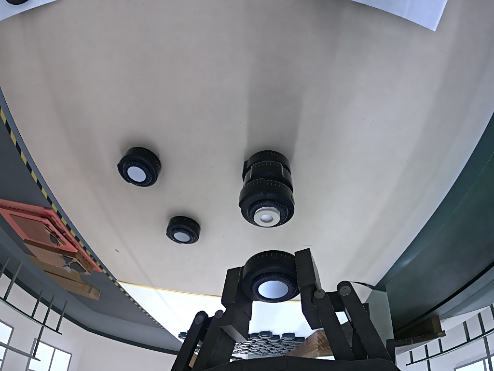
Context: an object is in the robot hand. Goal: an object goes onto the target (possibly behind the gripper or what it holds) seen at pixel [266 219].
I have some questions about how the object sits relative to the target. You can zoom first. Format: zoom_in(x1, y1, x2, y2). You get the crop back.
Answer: zoom_in(220, 170, 360, 310)
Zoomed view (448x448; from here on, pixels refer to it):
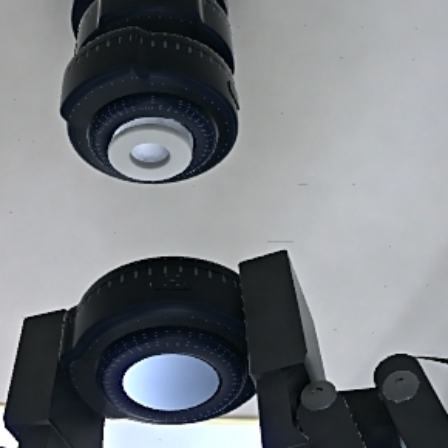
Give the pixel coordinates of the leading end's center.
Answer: (165, 322)
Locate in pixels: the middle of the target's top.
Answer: (149, 157)
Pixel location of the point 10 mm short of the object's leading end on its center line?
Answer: (165, 373)
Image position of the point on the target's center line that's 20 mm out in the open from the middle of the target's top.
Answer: (147, 259)
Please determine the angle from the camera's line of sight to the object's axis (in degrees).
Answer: 49 degrees
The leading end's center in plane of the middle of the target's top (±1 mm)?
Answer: no
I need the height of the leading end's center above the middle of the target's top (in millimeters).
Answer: 27.2 mm
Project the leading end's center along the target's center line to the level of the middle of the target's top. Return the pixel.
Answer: (166, 182)
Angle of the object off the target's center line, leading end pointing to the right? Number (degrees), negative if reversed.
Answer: 0
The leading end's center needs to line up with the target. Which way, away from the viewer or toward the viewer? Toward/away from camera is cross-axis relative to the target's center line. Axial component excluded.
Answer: toward
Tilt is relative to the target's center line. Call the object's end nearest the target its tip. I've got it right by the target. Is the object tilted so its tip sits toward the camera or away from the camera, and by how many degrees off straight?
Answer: Tip away from the camera, 15°
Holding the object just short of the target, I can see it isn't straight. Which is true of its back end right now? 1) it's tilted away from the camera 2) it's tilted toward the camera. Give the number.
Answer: 2
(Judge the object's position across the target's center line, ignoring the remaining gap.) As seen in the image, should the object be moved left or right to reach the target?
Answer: Left
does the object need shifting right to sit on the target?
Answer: no
